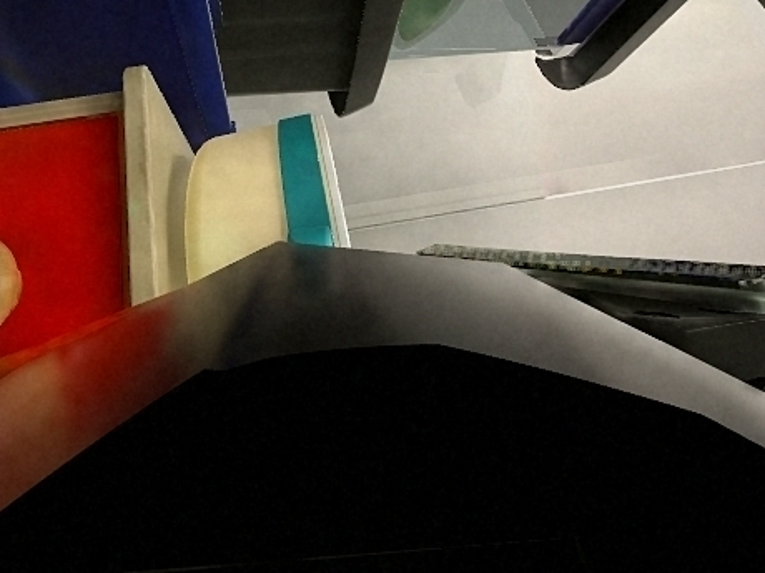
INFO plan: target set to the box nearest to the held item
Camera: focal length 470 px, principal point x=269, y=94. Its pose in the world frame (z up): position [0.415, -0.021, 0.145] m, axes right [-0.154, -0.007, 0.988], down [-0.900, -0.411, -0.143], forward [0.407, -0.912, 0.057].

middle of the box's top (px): x=191, y=273
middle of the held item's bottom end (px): x=219, y=265
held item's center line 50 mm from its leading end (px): x=323, y=249
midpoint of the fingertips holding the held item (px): x=322, y=289
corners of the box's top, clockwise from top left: x=143, y=56, x=198, y=161, x=224, y=424, x=171, y=568
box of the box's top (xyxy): [143, 56, 224, 568]
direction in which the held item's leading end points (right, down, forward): [-0.98, 0.18, 0.07]
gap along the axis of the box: 0.013 m
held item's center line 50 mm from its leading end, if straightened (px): x=323, y=248
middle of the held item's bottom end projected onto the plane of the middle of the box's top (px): x=190, y=269
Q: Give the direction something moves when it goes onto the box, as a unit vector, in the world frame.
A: [0.00, 0.00, -1.00]
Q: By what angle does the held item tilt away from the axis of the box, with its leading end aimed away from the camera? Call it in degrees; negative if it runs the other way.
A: 8
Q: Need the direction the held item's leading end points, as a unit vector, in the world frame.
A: [0.02, -0.13, -0.99]
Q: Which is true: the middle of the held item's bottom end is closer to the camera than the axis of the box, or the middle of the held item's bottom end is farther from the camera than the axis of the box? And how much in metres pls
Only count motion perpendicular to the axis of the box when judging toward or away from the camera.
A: Unclear from this view: somewhere between 0.017 m closer and 0.005 m farther. A closer look or another angle would help.
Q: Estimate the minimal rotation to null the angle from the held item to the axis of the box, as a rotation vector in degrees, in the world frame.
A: [8, 1, 0]
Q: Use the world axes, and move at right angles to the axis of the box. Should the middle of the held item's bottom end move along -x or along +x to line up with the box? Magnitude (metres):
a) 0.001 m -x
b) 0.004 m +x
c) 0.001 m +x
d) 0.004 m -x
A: a
